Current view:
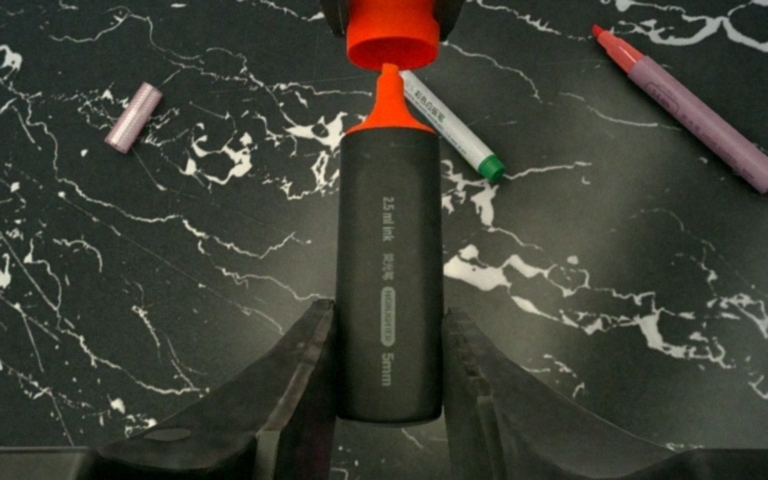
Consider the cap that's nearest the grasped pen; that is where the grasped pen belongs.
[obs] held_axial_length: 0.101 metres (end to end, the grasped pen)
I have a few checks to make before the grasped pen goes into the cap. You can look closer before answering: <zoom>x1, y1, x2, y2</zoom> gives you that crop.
<zoom>320, 10, 470, 160</zoom>
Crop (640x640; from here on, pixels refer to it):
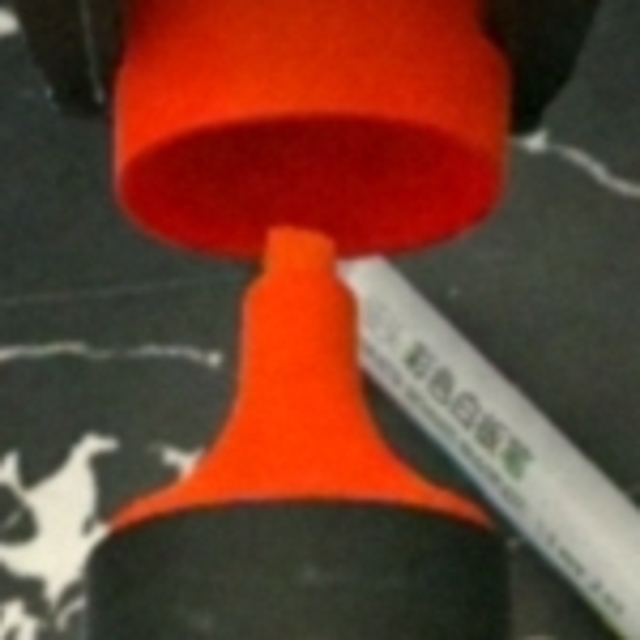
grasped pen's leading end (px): x=300, y=227
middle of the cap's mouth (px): x=309, y=190
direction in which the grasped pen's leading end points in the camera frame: [0.01, -0.92, 0.39]
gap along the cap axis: 2.8 mm
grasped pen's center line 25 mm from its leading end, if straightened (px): x=291, y=553
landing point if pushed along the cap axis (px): x=301, y=192
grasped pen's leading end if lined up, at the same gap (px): x=308, y=226
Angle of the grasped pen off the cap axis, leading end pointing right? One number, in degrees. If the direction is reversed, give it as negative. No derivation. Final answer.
-1
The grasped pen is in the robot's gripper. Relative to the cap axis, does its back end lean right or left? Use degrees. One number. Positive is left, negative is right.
-1
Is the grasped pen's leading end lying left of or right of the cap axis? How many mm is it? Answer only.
left, 0.6 mm
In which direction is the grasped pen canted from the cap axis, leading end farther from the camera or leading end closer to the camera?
farther
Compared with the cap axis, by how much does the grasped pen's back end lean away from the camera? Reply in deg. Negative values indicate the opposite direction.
-4
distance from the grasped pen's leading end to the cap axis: 0.6 mm
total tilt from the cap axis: 4°
